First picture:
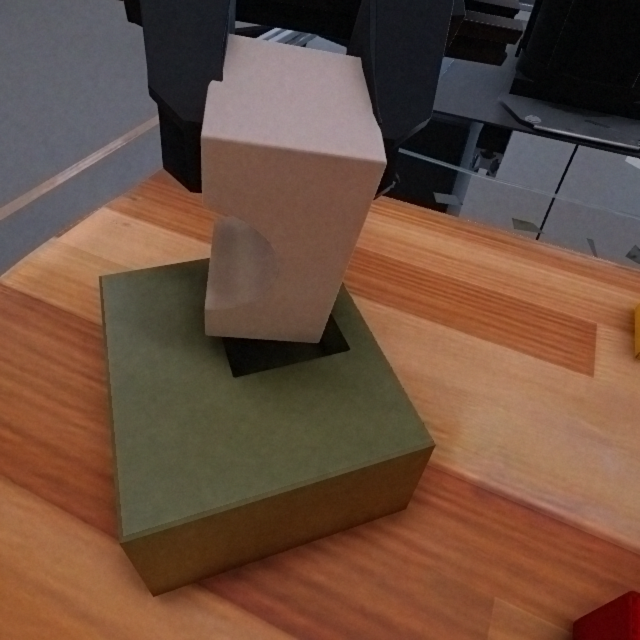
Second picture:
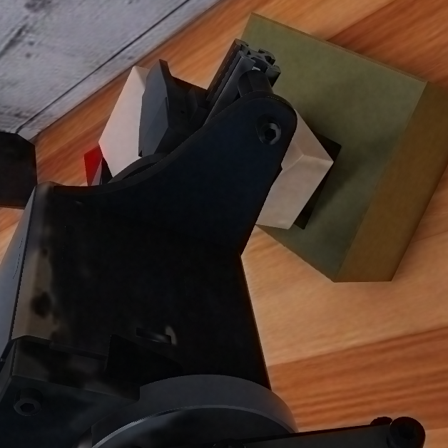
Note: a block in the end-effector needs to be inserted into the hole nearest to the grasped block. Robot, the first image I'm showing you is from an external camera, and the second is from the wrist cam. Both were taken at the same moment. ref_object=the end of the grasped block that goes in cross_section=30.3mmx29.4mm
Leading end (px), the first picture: (264, 294)
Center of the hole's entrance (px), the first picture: (277, 322)
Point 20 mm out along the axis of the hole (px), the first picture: (277, 267)
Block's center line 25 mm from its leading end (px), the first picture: (275, 235)
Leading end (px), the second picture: (292, 169)
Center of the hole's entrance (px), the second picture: (289, 169)
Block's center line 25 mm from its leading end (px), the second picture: (231, 157)
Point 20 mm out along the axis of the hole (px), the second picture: (252, 163)
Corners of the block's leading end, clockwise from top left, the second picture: (296, 109), (335, 161), (288, 231), (256, 175)
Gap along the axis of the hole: 6 mm
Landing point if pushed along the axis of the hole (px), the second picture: (303, 171)
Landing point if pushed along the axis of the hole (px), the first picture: (265, 310)

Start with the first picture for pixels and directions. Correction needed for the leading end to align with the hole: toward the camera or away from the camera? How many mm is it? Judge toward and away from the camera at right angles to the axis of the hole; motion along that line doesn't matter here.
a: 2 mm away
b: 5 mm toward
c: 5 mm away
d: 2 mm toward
b

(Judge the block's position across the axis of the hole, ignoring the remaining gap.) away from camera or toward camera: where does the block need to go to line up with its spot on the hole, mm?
toward camera, 5 mm

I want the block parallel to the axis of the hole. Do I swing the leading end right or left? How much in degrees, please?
7° right

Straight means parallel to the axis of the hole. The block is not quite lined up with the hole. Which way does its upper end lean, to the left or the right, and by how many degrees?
To the right, 7°

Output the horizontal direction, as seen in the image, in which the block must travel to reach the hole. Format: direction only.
right

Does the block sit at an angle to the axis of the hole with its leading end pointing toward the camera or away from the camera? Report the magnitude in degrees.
13° away

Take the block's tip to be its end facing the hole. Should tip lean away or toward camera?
toward

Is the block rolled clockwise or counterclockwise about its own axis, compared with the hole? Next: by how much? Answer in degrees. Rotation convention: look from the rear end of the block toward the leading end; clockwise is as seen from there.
16° clockwise

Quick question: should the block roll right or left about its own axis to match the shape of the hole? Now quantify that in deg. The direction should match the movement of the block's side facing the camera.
16° right

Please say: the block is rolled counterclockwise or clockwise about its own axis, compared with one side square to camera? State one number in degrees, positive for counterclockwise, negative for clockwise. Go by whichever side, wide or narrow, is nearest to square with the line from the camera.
7
